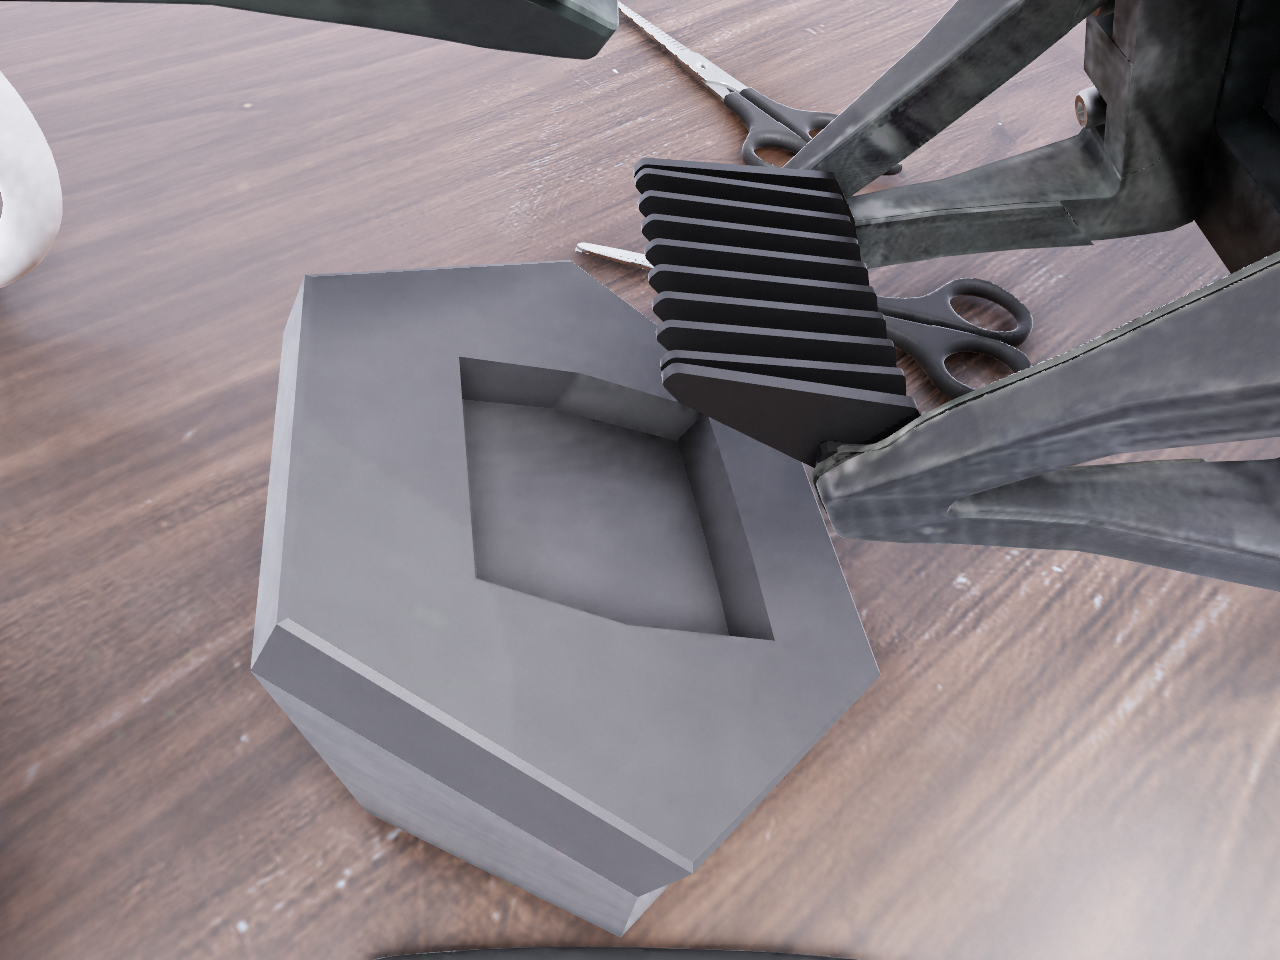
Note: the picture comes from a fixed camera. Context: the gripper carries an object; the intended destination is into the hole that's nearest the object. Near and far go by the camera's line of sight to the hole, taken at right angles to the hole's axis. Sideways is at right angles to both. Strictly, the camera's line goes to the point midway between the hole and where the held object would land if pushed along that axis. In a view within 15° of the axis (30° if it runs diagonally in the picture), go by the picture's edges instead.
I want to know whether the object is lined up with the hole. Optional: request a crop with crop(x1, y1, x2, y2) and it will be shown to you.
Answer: crop(300, 0, 990, 690)
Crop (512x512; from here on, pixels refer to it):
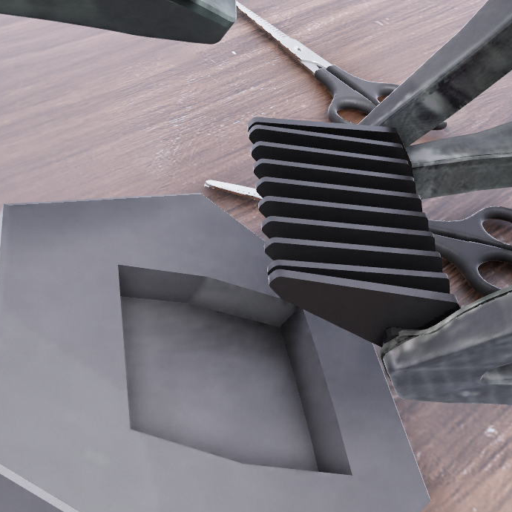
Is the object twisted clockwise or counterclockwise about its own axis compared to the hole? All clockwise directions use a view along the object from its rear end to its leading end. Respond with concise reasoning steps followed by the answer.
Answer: Across its leading end, its midline runs from [327, 178] to [370, 360]
Matched to the hole, that would run from [324, 176] to [374, 362]
So it's rolled about 3° clockwise
=> clockwise
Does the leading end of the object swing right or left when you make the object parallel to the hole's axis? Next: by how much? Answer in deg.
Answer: 9° right
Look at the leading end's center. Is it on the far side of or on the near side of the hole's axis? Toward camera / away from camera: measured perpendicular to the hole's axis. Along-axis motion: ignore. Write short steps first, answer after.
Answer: Leading end at [346, 259], hole at [235, 362]
Gap along the axis ≈ 37.4 mm
Pushed straight in, it lands at [250, 360]
Its miss has a component of 11.7 px to the far side
Scale that way ≈ 2.66 px/mm
Offset = 11.7 / 2.66 = 4.4 mm
=> far side
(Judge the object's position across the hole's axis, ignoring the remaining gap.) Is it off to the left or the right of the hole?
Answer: right
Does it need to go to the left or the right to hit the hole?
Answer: left
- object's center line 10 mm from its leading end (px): [384, 231]
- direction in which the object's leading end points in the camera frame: [-0.65, 0.46, 0.60]
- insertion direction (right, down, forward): [-0.54, 0.56, 0.63]
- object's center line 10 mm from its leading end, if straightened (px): [379, 226]
